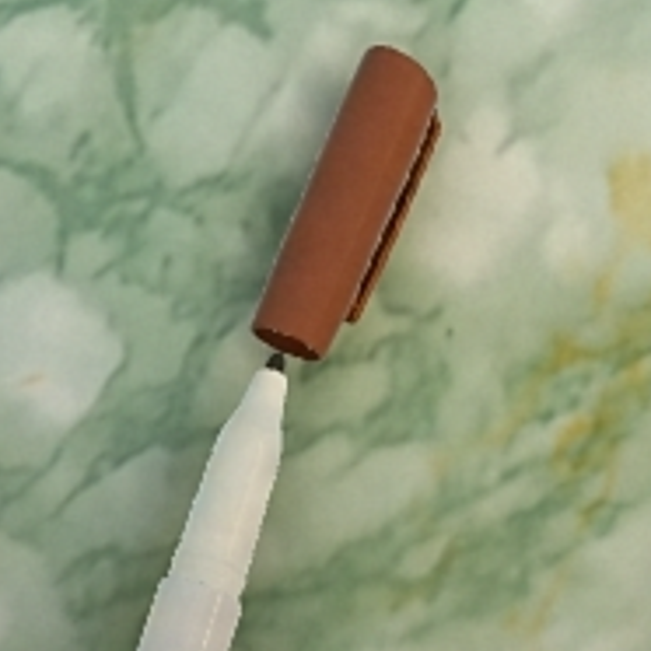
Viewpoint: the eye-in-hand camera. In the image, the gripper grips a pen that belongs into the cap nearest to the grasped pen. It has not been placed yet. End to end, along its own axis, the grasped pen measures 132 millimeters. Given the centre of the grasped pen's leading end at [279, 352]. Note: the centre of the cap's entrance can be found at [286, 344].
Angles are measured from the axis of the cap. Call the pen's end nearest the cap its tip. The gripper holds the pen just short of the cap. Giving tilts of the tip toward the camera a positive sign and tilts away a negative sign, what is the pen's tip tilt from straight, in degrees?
-11°

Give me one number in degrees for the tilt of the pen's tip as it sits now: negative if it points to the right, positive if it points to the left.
+5°

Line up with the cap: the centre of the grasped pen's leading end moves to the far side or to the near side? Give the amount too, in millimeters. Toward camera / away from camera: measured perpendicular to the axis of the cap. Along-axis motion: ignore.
Far side, 5 mm

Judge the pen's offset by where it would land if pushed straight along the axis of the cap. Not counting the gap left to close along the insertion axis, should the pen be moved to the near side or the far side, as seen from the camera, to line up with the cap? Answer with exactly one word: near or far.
far

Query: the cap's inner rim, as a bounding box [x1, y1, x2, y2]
[254, 328, 319, 360]

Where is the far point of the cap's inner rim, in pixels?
[283, 352]

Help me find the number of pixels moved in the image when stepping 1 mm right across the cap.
7.7

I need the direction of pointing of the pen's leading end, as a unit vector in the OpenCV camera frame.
[0.32, -0.86, 0.39]

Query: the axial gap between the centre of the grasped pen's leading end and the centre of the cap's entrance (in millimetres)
3 mm

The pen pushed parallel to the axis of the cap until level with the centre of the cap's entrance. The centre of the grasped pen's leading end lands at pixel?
[287, 335]
